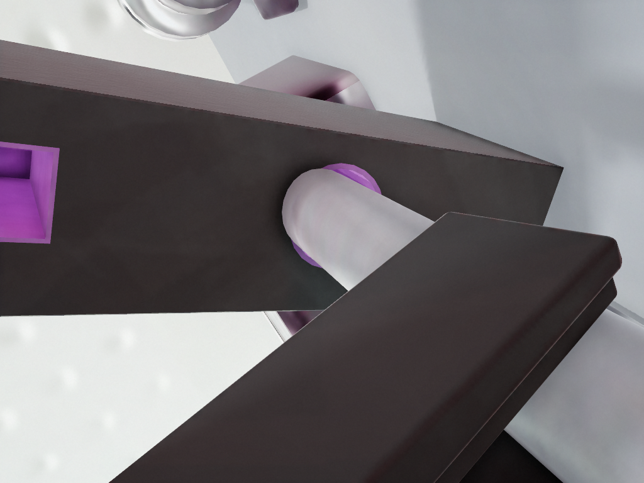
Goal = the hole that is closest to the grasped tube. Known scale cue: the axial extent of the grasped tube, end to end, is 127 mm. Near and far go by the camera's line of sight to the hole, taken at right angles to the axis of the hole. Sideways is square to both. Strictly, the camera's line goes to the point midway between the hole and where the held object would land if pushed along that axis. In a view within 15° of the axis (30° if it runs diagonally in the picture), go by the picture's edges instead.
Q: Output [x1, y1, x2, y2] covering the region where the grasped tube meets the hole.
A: [200, 70, 490, 360]
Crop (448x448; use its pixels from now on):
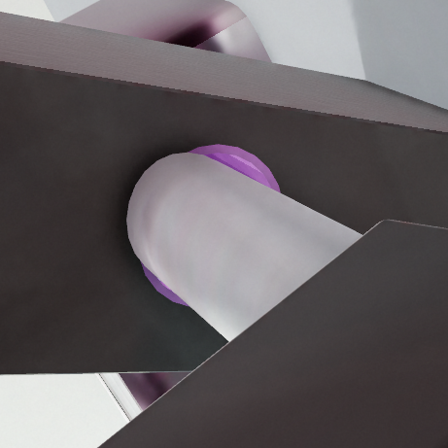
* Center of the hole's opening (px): (214, 228)
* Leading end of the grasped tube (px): (185, 216)
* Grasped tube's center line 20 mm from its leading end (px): (240, 253)
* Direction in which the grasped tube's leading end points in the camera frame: [-0.37, -0.30, 0.88]
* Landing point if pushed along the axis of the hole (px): (176, 209)
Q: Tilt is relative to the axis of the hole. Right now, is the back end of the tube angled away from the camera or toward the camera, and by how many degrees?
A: Toward the camera, 9 degrees
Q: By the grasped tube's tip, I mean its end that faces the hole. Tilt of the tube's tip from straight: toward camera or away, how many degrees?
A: Away, 9°
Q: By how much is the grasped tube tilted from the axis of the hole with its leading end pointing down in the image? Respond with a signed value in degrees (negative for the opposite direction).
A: 1
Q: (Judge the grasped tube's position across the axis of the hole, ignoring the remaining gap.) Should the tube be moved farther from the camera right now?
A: Yes
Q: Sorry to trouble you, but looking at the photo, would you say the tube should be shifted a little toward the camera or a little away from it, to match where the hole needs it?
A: away
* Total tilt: 9 degrees
